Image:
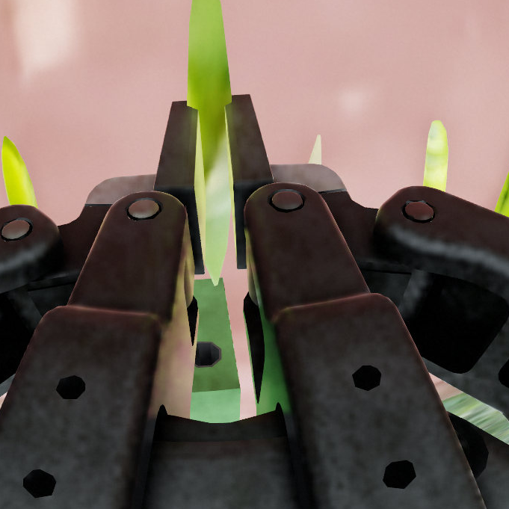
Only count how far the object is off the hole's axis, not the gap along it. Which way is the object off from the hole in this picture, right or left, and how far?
Right, 6 mm

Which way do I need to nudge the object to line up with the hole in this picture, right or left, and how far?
Left, 6 mm

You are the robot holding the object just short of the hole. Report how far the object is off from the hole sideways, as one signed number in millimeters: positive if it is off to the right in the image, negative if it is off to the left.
+6 mm

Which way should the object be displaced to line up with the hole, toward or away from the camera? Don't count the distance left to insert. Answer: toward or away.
toward

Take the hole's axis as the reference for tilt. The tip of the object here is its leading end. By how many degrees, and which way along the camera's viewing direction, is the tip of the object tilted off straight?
2° away from the camera

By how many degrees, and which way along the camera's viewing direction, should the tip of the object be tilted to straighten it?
2° toward the camera
